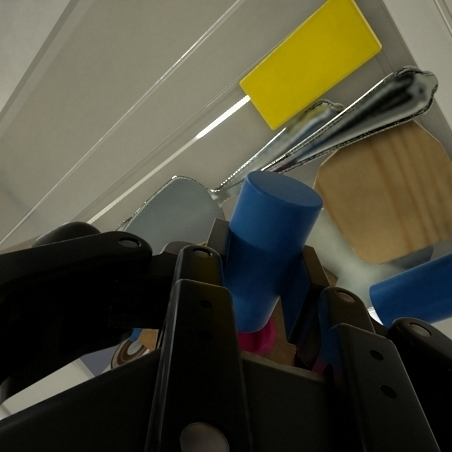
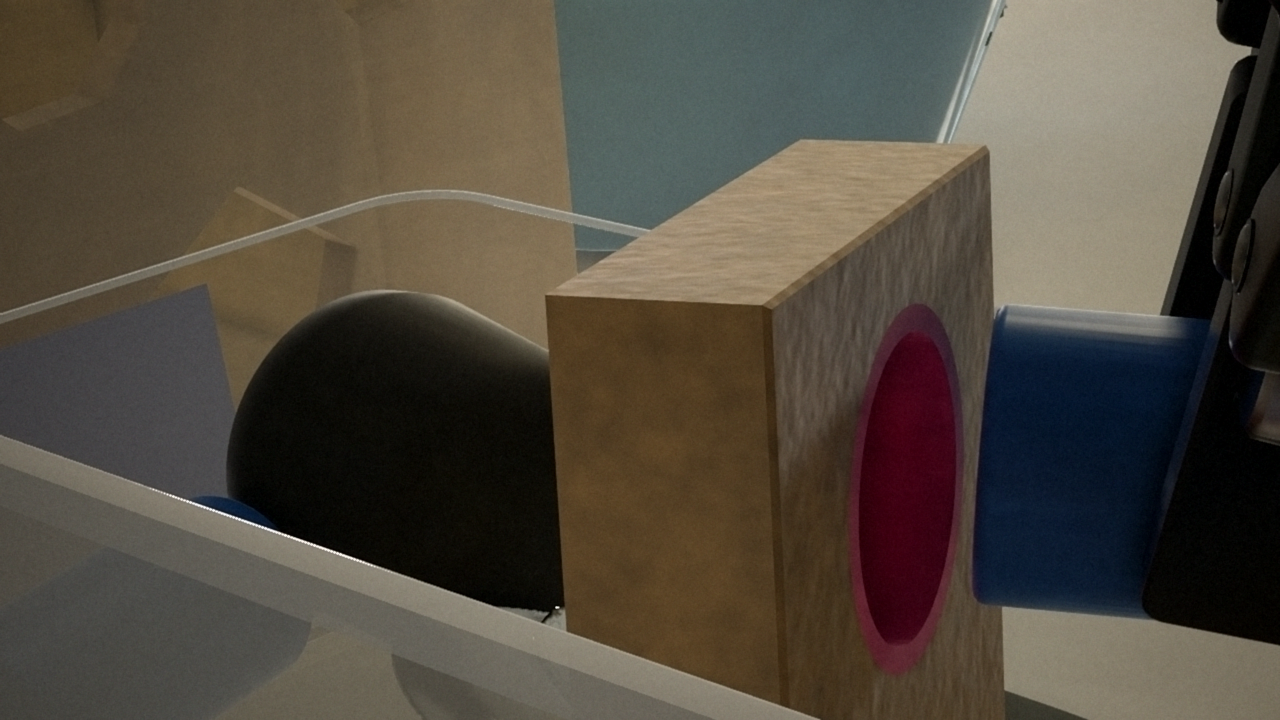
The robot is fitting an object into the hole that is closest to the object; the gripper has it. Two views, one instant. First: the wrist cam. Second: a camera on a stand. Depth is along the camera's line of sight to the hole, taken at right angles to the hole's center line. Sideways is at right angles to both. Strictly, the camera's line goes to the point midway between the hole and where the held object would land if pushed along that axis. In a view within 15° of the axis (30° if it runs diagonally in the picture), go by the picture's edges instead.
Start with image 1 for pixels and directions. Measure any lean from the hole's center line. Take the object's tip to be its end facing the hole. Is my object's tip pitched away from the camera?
No.
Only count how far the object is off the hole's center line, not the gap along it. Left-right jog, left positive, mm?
-4.9 mm
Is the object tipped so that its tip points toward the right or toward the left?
Its tip points toward the right.
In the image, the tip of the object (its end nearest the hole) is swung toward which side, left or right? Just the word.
right
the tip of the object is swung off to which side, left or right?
right
